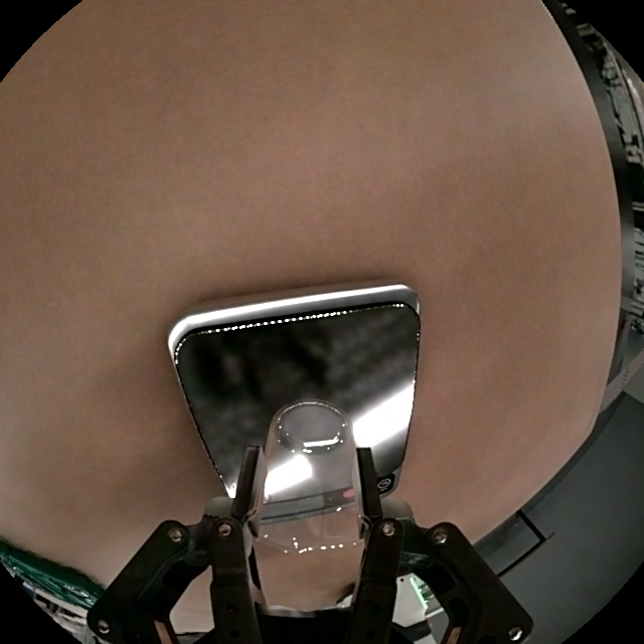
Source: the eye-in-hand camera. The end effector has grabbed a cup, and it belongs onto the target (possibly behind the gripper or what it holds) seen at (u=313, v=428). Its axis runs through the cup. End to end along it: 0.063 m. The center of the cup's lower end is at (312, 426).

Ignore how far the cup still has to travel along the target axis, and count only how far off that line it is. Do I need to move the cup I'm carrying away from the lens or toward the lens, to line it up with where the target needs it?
I need to move it away from the lens.

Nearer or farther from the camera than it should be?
nearer

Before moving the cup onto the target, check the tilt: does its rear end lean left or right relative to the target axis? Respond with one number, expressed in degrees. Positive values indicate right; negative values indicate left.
-14.2

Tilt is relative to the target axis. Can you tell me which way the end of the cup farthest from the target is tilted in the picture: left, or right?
Left

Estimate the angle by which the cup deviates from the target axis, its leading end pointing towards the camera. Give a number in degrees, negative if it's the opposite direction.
1.3
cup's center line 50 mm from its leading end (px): (308, 508)
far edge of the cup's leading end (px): (320, 450)
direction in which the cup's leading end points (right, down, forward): [0.01, -0.40, 0.92]
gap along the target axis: 0.0158 m
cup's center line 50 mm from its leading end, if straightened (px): (337, 501)
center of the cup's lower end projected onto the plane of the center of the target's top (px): (306, 409)
